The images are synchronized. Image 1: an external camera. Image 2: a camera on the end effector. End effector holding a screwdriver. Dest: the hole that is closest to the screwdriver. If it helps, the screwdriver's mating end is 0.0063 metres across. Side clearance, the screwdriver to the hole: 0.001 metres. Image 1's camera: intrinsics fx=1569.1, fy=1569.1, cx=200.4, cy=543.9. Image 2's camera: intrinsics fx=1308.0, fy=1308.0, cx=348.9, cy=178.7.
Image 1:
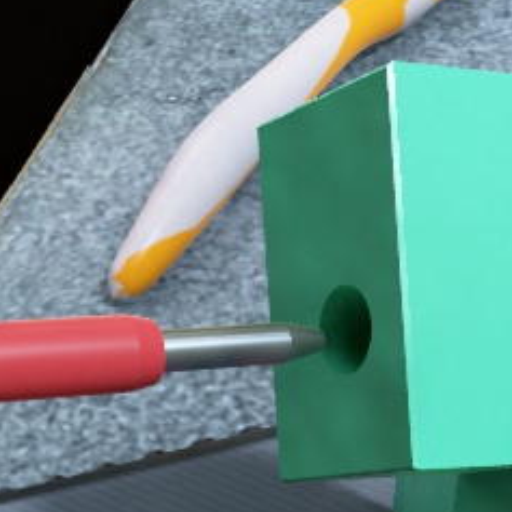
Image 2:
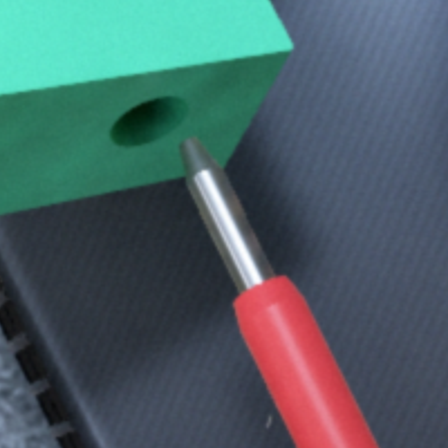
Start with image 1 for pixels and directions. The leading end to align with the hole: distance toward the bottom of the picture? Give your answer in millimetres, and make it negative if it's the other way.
-0.9
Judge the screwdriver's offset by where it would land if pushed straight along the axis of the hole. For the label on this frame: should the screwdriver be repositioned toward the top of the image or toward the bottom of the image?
Top
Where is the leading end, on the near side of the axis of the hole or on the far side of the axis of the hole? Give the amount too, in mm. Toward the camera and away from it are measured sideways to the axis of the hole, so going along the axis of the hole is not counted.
2.8 mm to the near side
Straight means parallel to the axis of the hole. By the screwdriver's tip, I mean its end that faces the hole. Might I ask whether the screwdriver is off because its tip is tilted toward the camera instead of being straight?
Yes
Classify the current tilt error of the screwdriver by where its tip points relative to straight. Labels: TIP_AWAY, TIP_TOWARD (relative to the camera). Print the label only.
TIP_TOWARD
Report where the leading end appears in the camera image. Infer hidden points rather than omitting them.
(320, 340)
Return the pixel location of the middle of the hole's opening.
(344, 330)
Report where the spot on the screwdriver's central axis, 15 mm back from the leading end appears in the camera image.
(168, 350)
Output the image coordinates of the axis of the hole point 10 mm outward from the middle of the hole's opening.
(252, 329)
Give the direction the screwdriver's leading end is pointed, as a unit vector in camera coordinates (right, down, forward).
[0.90, -0.11, 0.42]
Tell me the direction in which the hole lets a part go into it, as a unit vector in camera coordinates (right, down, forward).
[0.87, -0.07, 0.49]
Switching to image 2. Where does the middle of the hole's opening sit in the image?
(149, 122)
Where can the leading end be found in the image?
(187, 142)
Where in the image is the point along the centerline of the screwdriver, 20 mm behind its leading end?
(276, 323)
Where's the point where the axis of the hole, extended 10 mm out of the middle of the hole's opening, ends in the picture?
(189, 205)
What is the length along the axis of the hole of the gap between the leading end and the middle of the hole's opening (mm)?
4.6
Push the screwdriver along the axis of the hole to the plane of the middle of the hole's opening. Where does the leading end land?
(169, 104)
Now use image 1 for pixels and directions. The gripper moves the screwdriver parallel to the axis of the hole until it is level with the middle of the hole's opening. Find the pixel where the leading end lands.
(362, 340)
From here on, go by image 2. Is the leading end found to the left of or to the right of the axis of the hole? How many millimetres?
2.5 mm right
